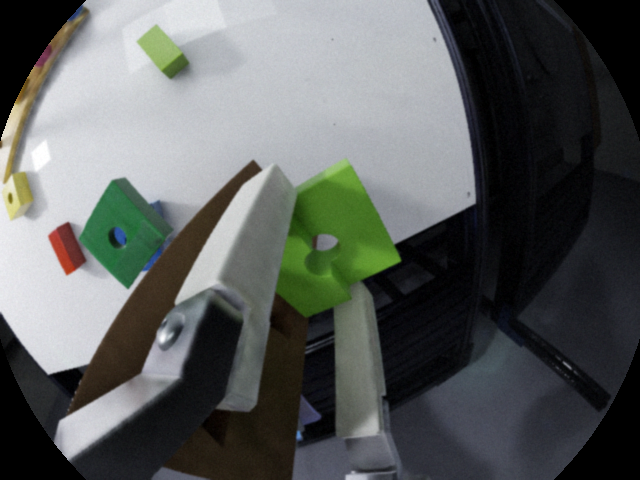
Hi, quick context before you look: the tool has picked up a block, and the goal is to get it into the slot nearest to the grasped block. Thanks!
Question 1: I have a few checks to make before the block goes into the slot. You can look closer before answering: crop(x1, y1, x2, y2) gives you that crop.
crop(100, 120, 430, 450)
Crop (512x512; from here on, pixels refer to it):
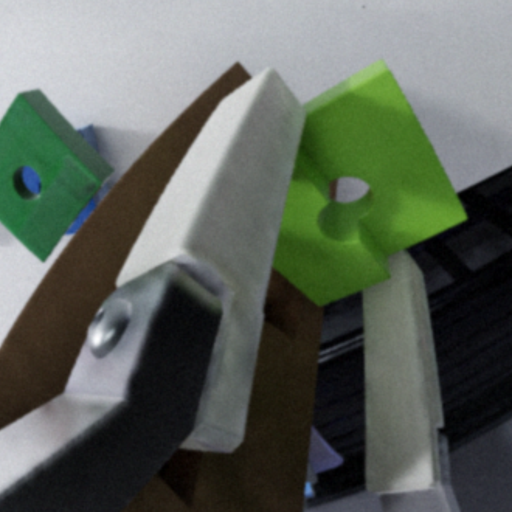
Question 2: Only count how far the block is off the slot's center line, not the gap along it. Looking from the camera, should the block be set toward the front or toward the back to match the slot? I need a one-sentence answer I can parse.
It should be set toward the front.
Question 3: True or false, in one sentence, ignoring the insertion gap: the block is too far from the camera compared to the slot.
True, it is too far from the camera.
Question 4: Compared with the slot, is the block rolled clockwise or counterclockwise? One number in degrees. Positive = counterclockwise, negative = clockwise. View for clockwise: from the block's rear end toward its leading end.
3
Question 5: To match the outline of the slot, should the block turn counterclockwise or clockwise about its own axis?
clockwise
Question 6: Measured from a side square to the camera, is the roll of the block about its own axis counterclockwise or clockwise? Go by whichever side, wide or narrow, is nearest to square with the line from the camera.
counterclockwise
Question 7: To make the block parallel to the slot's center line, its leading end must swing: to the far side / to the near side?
far side
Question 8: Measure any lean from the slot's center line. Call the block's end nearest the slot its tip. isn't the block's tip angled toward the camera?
yes
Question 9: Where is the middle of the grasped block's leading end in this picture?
[269, 239]
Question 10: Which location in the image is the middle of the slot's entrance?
[238, 268]
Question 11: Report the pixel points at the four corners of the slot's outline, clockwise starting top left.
[182, 186], [302, 292], [294, 340], [153, 232]
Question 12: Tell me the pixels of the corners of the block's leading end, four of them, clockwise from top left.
[217, 160], [319, 266], [319, 307], [199, 197]
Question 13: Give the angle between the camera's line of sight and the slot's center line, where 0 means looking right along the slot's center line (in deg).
47
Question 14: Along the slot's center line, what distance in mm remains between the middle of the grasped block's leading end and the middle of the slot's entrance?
10.8 mm
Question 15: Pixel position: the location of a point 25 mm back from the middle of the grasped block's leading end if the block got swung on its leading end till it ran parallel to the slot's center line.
[328, 206]
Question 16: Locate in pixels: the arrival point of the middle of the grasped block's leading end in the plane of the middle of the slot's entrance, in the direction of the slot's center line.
[248, 250]
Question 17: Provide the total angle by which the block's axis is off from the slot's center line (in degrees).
6
